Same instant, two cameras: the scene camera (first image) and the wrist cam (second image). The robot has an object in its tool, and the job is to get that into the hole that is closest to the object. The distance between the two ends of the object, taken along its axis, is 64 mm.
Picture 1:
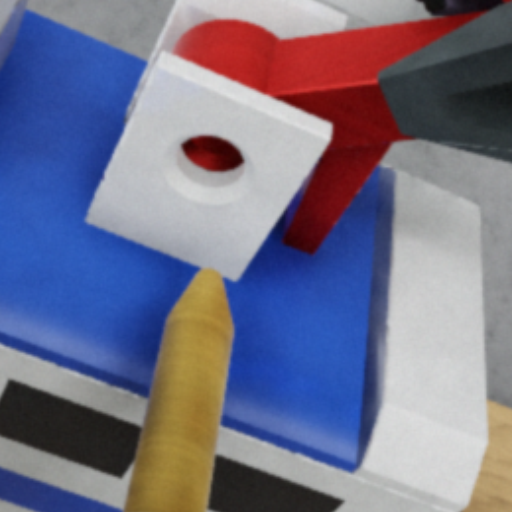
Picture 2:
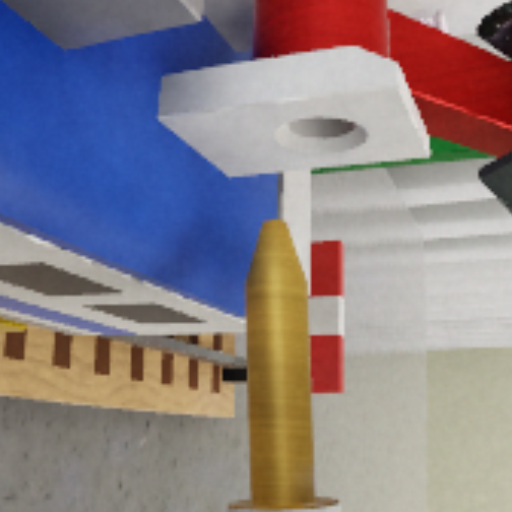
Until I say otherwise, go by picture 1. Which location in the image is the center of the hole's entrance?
[208, 168]
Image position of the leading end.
[209, 277]
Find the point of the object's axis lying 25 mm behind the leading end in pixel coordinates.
[175, 456]
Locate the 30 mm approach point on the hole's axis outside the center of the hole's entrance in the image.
[153, 370]
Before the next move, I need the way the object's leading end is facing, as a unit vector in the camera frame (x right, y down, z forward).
[0.10, -0.63, 0.77]
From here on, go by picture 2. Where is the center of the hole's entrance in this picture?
[322, 135]
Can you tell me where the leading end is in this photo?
[274, 222]
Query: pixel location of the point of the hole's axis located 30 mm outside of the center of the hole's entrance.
[315, 380]
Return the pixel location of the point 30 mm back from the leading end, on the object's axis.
[281, 458]
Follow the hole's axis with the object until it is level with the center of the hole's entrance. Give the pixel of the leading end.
[277, 154]
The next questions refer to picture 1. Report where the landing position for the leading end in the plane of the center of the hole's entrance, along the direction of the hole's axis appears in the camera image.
[223, 221]
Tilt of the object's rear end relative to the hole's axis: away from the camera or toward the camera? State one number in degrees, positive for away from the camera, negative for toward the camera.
-3
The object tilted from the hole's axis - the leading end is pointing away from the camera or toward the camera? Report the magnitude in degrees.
away, 3 degrees
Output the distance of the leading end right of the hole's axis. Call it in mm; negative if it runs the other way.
3
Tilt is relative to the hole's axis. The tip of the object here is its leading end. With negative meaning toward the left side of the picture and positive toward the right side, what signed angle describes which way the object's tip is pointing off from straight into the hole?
-2°
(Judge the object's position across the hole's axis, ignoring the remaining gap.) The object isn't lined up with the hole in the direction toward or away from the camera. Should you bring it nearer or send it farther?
Nearer
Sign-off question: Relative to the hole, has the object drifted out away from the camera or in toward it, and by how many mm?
Out away from the camera, 9 mm
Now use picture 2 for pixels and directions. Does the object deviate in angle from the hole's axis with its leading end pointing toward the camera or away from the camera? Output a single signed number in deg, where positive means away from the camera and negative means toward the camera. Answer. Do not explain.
0
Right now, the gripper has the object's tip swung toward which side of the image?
Left
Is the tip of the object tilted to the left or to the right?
The tip is tilted to the left.
